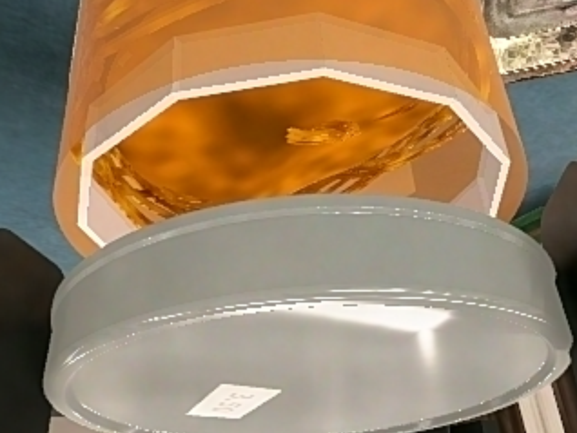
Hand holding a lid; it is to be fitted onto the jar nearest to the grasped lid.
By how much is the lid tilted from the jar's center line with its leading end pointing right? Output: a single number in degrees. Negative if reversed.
+1
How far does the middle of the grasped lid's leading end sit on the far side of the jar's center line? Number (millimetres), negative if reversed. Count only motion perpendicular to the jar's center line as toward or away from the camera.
+6
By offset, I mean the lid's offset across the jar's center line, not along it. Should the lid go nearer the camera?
Yes
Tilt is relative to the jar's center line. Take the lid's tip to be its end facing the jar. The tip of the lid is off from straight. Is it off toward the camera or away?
away
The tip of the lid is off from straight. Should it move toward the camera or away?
toward
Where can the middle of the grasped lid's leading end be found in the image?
x=310, y=327
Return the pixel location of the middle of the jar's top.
x=298, y=223
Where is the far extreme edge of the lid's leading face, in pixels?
x=315, y=391
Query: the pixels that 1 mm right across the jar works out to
5.4
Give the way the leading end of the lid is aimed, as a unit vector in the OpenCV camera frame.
[-0.08, -0.87, 0.49]
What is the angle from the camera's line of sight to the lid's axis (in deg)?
69
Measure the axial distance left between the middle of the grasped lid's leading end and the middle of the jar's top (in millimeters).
19
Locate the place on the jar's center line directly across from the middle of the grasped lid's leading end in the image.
x=305, y=317
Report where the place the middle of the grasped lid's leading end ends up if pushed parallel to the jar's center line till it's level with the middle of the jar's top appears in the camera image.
x=302, y=237
